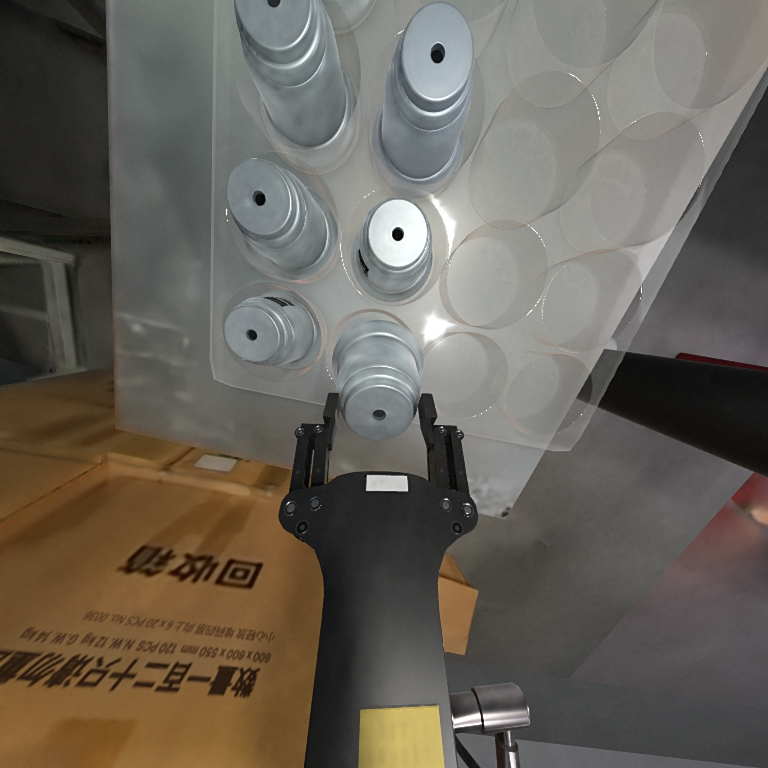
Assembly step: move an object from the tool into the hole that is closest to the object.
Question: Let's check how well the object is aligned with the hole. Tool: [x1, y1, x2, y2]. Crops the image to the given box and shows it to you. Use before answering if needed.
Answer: [300, 300, 470, 470]
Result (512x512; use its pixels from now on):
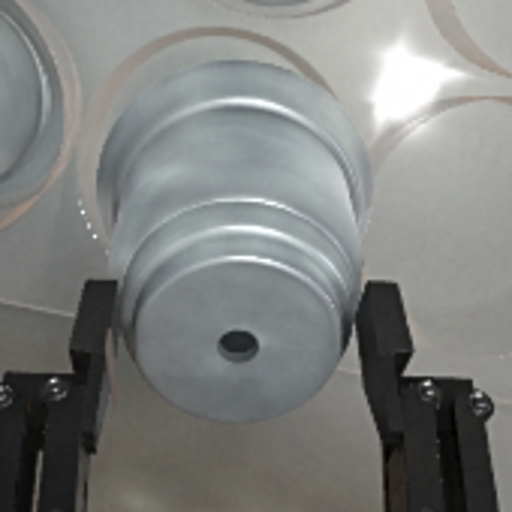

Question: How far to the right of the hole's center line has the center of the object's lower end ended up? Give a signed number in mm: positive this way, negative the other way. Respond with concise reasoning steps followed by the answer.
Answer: Leading end at (235, 196), hole at (216, 173)
Gap along the axis ≈ 19.2 mm
Pushed straight in, it lands at (235, 185)
Its miss has a component of 19.4 px to the right
Scale that way ≈ 2.76 px/mm
Offset = 19.4 / 2.76 = 7.0 mm
Final answer: +7.0

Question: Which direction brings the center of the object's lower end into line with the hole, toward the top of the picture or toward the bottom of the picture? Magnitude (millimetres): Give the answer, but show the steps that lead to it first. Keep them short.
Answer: Leading end at (235, 196), hole at (216, 173)
Gap along the axis ≈ 19.2 mm
Pushed straight in, it lands at (235, 185)
Its miss has a component of 12.8 px toward the bottom of the picture
Scale that way ≈ 2.73 px/mm
Offset = 12.8 / 2.73 = 4.7 mm
Final answer: 4.7 mm up

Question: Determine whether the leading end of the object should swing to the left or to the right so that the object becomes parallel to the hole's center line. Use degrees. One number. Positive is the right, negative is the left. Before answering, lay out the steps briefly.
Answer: Leading end at (235, 196)
50 mm back along its center line: (237, 274)
If it were straight, that would be at (235, 235)
The difference has a component of 0.9 px to the right
At about 3.72 px/mm, that's 0.9 / 3.72 = 0.2 mm
Its back end leans asin(0.2 / 50) = 0° that way
Final answer: 0

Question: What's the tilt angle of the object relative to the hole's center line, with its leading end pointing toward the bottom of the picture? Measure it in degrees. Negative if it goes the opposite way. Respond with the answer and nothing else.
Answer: -13
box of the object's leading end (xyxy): [97, 59, 372, 309]
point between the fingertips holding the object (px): (240, 306)
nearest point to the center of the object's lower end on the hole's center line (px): (214, 183)
